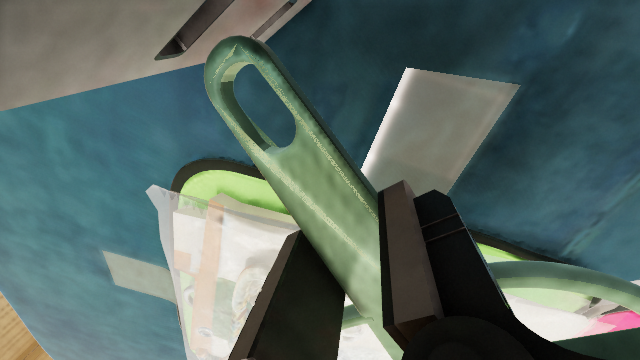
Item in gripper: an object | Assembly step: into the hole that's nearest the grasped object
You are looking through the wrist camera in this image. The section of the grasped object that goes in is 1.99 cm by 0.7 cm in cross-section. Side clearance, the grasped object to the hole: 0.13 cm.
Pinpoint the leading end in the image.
x=221, y=46
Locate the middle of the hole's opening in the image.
x=200, y=23
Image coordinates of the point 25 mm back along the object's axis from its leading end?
x=285, y=139
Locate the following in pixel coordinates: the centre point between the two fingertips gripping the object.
x=360, y=250
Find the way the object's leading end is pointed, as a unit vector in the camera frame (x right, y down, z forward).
[-0.55, -0.81, -0.20]
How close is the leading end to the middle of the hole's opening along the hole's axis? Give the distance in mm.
6.0 mm
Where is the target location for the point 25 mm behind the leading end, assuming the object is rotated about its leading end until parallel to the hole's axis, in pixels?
x=288, y=135
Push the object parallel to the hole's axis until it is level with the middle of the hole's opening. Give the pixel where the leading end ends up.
x=202, y=20
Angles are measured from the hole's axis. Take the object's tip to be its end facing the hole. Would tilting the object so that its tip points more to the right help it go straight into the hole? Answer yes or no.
no
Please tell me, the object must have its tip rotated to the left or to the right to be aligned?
To the left.
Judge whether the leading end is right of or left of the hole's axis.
Right
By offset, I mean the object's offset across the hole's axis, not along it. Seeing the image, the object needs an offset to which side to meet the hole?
The left
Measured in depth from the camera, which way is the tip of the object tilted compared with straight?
Away from the camera
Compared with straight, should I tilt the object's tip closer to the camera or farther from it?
Closer to the camera.
